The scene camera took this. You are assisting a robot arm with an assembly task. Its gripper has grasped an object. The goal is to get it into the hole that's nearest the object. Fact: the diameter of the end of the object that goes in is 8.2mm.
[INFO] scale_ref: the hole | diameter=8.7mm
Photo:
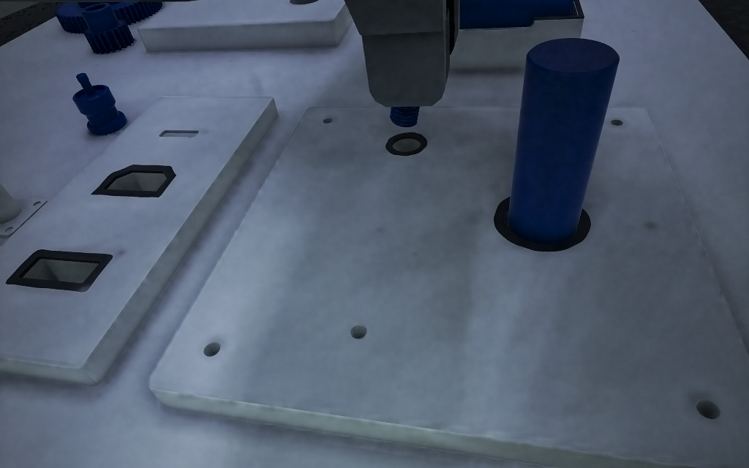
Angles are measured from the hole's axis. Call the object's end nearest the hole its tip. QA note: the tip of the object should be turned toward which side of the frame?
Right
